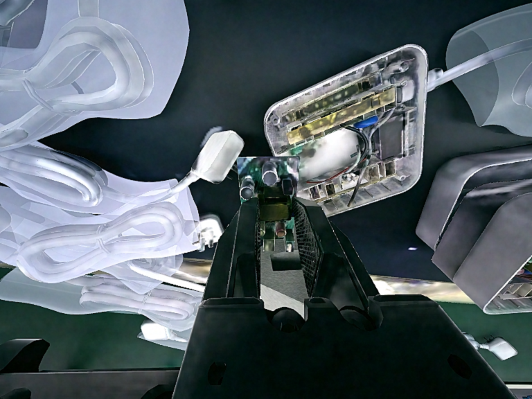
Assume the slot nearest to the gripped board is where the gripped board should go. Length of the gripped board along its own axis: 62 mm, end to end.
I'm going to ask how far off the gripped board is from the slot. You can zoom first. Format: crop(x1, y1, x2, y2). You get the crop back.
crop(190, 130, 400, 340)
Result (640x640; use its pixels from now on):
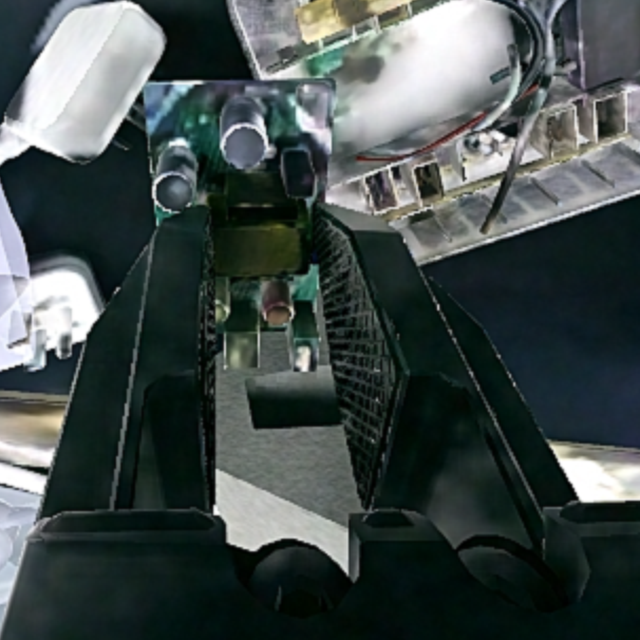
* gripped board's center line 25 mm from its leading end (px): (241, 264)
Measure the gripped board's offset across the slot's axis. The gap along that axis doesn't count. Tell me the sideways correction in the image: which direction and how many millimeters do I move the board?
Right, 19 mm
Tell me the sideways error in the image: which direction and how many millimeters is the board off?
Left, 19 mm
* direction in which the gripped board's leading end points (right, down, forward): [0.01, 0.85, 0.53]
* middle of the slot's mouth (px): (325, 394)
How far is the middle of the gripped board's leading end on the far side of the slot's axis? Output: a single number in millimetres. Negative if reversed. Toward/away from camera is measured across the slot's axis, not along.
1
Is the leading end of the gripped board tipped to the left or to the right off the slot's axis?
left
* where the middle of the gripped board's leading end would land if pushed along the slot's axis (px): (248, 397)
